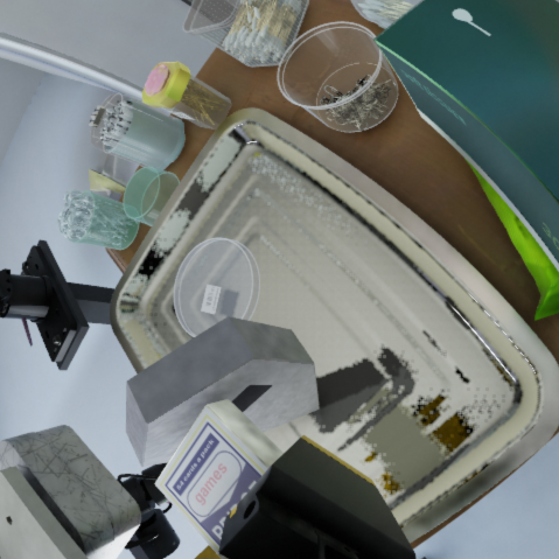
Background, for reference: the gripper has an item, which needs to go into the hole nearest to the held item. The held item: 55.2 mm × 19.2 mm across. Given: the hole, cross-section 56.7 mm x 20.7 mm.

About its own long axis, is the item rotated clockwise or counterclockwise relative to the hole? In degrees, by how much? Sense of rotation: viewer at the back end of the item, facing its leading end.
clockwise, 1 degree
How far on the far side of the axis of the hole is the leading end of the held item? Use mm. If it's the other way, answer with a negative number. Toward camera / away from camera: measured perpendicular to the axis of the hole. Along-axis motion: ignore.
-17.0
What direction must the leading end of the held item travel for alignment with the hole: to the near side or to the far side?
far side
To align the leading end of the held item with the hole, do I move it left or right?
right
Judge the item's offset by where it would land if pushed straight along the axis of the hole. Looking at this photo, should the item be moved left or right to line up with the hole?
It should be moved right.
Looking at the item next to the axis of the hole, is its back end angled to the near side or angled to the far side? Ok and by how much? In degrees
0 degrees
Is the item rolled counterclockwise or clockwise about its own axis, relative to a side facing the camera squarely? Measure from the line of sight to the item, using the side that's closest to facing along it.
counterclockwise
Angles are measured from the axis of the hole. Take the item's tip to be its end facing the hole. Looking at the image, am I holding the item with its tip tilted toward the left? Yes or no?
Yes
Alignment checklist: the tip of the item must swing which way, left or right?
right
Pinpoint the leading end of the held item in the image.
(189, 442)
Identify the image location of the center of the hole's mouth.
(226, 417)
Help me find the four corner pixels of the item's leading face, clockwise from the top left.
(205, 403), (228, 397), (176, 474), (152, 484)
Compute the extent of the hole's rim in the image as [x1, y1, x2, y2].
[183, 384, 273, 446]
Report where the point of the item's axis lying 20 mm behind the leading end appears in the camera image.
(216, 471)
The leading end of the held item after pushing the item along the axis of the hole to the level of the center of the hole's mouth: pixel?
(181, 428)
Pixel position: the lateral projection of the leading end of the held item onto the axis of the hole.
(233, 430)
